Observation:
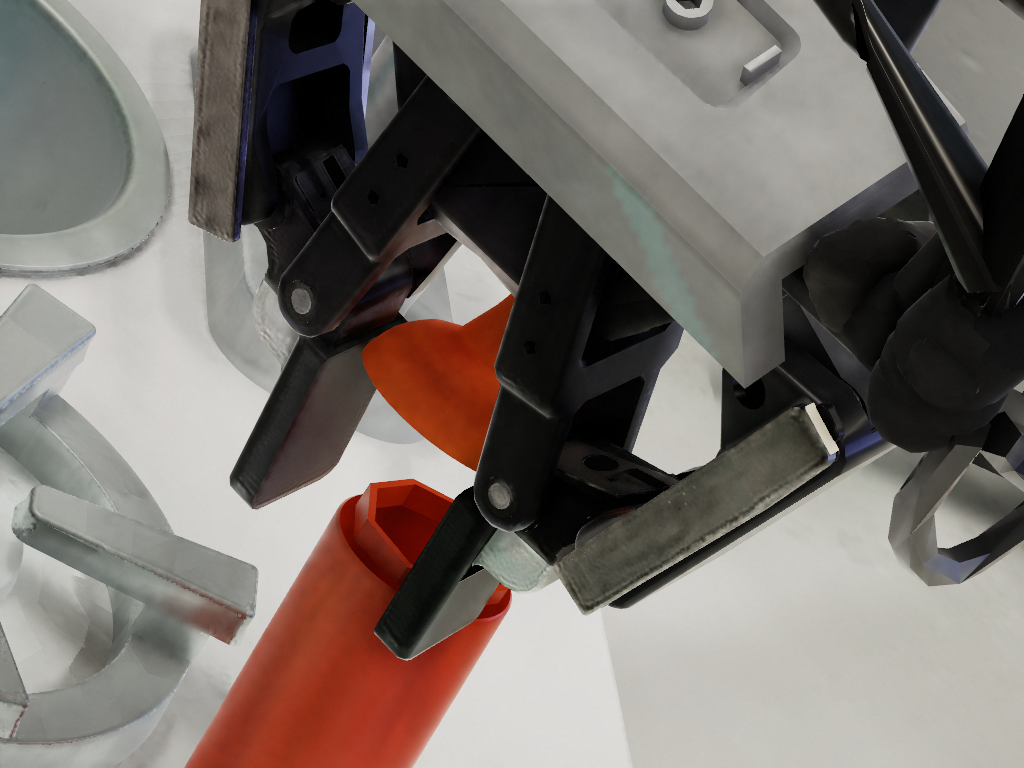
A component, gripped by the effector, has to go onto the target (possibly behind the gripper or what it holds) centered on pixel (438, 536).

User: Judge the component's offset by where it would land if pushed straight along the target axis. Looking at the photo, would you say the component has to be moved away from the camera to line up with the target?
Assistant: Yes

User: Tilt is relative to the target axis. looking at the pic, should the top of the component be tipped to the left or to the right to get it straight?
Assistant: left

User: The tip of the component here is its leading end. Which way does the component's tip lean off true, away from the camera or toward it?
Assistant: Toward

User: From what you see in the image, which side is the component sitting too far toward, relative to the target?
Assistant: The left

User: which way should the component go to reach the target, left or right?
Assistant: right

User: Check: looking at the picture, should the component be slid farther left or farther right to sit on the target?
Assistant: Farther right
